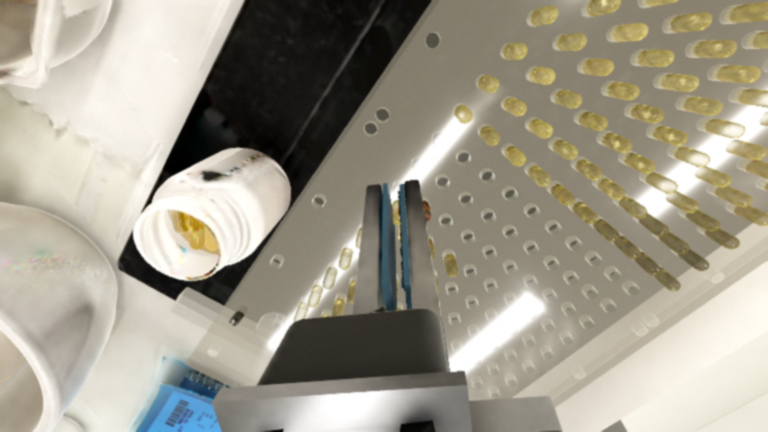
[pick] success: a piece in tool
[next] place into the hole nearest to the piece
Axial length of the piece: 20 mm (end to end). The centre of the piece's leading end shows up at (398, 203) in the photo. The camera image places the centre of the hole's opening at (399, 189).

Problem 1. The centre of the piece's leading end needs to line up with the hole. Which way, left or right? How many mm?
Right, 0.2 mm
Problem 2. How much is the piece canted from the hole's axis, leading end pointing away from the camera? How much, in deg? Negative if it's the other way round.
2
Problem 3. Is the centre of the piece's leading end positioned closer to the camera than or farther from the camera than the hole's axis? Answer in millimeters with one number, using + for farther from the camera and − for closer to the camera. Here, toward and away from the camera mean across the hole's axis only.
2.4
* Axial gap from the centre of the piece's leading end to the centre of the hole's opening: 12.9 mm
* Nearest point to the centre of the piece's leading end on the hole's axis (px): (398, 199)
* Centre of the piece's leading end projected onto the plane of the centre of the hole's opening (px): (398, 193)
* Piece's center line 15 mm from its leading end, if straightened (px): (397, 217)
